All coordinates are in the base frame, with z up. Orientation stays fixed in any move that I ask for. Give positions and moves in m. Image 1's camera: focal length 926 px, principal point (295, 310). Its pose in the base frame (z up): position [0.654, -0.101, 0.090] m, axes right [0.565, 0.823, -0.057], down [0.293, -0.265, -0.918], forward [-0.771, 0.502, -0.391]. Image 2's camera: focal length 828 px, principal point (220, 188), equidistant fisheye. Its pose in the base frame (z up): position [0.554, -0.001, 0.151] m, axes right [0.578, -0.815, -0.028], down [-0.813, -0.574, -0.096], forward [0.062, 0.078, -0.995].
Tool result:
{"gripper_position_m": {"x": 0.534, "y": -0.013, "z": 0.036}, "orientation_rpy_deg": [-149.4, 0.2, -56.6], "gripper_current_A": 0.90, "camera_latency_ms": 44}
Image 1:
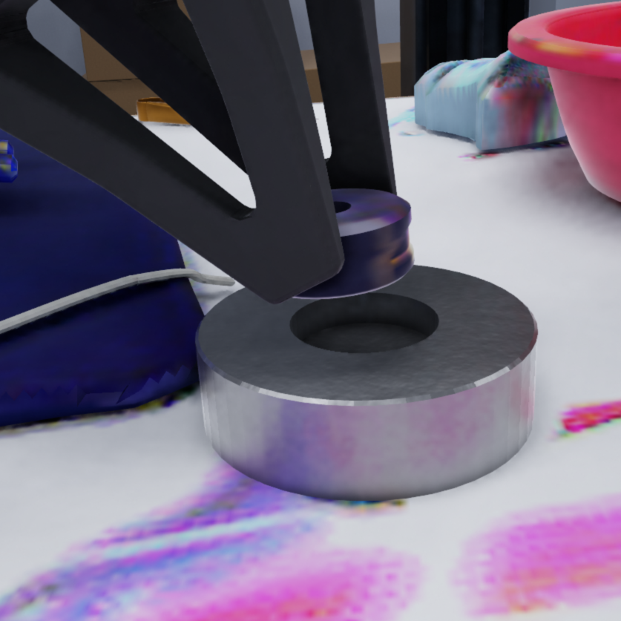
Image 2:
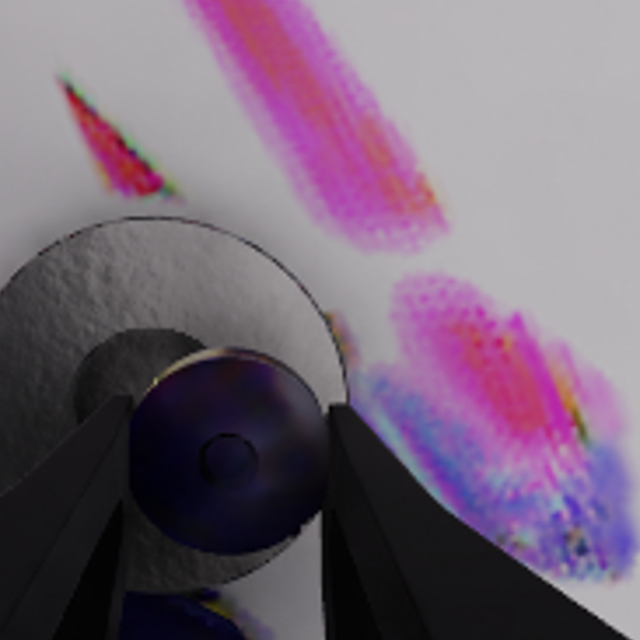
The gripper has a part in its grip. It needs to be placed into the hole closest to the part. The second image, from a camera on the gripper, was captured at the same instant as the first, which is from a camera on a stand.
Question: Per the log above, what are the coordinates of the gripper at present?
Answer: {"x": 0.534, "y": -0.013, "z": 0.036}
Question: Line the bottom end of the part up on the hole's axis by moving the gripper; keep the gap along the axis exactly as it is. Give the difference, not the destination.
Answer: {"x": -0.007, "y": 0.011, "z": 0.000}
